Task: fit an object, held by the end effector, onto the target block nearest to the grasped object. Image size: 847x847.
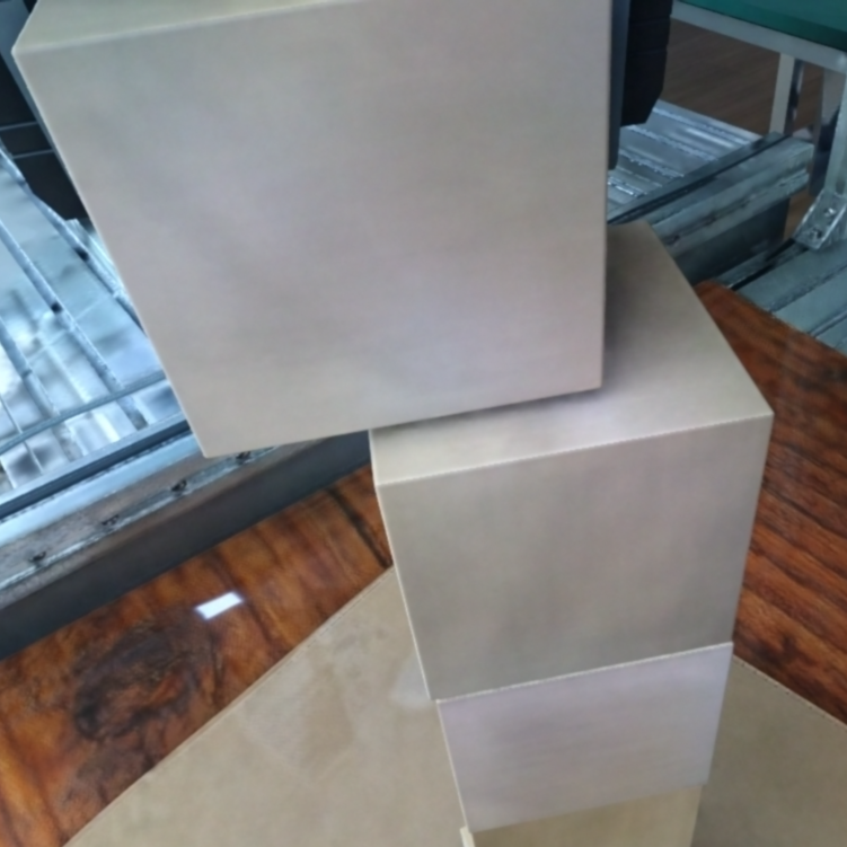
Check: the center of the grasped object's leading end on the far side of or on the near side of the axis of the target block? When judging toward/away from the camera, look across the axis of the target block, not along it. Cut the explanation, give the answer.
Far side
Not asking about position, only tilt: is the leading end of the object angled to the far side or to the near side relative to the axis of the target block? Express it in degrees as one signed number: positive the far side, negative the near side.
4
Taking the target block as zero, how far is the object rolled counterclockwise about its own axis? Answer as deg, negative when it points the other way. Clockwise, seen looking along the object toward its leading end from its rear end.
-1
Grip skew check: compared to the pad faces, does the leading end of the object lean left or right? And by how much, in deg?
0°
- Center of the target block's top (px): [533, 329]
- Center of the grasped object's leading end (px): [388, 303]
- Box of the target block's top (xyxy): [348, 217, 779, 487]
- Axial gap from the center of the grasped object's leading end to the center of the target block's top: 4.2 mm
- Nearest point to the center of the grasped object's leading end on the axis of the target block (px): [532, 309]
